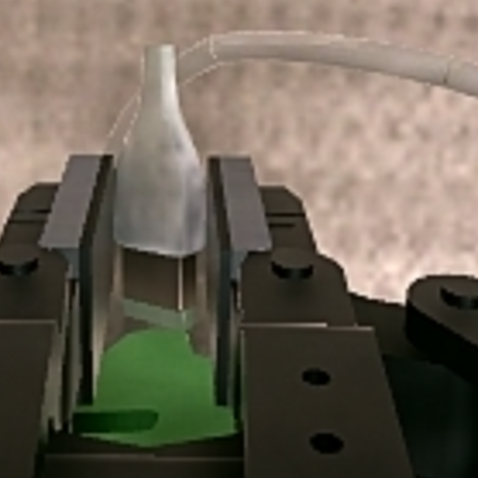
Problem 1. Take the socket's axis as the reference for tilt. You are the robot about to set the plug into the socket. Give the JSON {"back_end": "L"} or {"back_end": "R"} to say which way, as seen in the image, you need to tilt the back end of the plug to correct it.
{"back_end": "L"}
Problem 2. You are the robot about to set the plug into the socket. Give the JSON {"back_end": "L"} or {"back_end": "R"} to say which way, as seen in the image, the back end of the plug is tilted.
{"back_end": "R"}
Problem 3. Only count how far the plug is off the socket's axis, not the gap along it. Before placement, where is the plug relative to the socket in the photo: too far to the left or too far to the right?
It's too far to the right.
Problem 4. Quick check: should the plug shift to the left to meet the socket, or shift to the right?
It should shift to the left.
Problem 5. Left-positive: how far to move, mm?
9.7 mm
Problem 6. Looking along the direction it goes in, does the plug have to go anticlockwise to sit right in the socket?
Yes
